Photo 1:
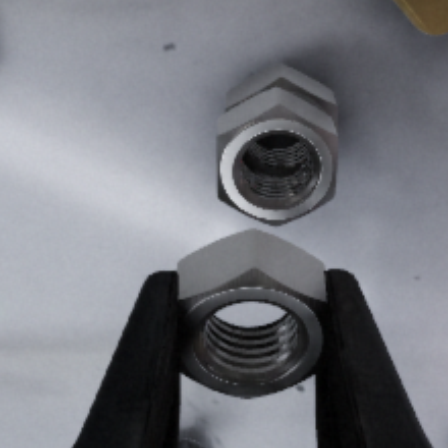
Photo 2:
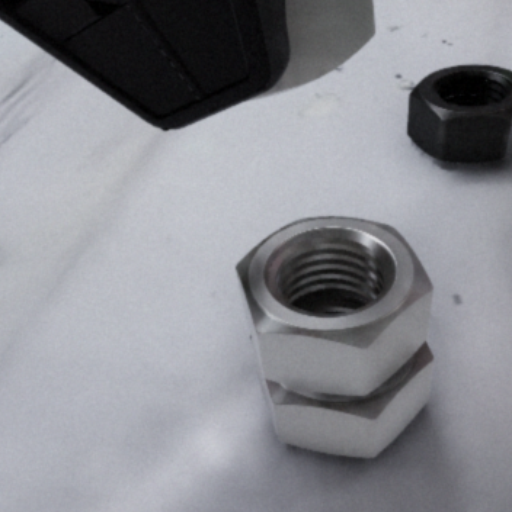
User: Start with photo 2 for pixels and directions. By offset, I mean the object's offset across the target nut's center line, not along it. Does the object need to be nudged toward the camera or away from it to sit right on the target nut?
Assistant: Toward it
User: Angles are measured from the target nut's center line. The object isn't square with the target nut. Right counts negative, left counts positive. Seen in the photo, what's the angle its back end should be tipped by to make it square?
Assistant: -5°
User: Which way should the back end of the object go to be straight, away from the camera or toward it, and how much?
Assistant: Toward the camera, 2 degrees.
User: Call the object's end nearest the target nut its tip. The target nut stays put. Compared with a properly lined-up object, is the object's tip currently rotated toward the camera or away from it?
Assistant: The tip is rotated 2° toward the camera.
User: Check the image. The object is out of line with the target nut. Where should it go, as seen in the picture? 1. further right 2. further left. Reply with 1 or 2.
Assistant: 1
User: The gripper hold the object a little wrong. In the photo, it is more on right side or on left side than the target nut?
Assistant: Left side
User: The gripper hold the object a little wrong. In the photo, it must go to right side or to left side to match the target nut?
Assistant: Right side
